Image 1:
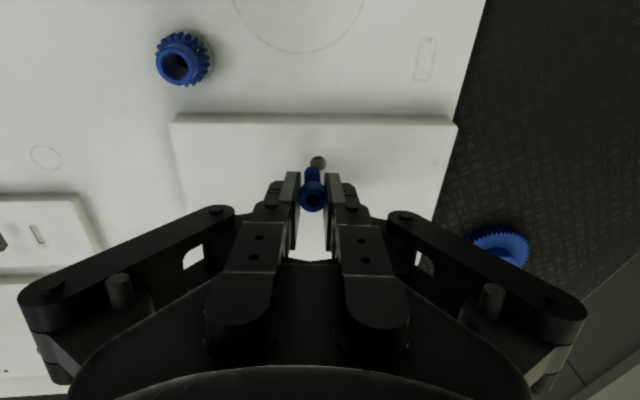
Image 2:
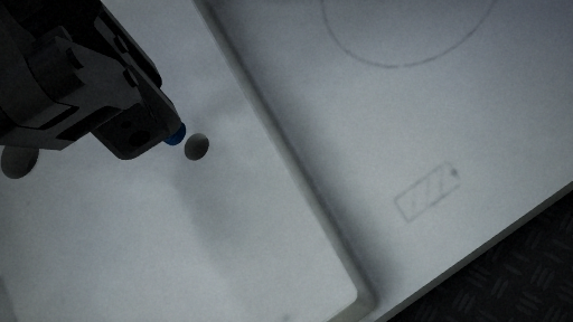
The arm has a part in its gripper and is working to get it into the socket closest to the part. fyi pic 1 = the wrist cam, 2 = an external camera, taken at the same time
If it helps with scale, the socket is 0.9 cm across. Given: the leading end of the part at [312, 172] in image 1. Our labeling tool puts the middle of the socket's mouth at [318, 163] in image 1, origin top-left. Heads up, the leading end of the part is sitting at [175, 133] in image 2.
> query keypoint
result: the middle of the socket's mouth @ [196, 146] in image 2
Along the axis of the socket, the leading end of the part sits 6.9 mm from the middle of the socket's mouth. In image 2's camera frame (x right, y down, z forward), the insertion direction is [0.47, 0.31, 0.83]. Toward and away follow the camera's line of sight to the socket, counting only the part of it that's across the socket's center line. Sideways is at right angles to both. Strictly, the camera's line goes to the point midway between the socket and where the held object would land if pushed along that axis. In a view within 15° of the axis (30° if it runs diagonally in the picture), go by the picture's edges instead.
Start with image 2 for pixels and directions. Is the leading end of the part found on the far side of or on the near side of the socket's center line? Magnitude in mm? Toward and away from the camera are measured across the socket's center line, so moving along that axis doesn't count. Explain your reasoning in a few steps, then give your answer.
Image 2: leading end at [175, 133], socket at [196, 146]
Image 1: leading end at [312, 172], socket at [318, 163]
Let g be the gap along the axis, d the offset away from image 2's camera, and s the offset downward in image 2
s ≈ -0.1 mm
In image 2 it looks 7.6 mm out along the axis: 0.62 g + 0.78 d = 7.6
In image 1 it looks -4.1 mm across the axis (right is positive): -0.97 d + 0.25 s = -4.1
Solving: g = 7.0 mm, d = 4.2 mm
So: Far side, 4.2 mm
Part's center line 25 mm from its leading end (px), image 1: [312, 196]
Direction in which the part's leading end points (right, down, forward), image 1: [-0.03, -0.52, 0.85]
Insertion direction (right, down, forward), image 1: [-0.09, -0.56, 0.83]
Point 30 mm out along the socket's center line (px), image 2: [142, 114]
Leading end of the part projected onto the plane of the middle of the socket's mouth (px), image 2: [187, 140]
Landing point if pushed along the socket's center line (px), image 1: [311, 166]
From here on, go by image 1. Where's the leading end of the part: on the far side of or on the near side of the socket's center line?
Far side
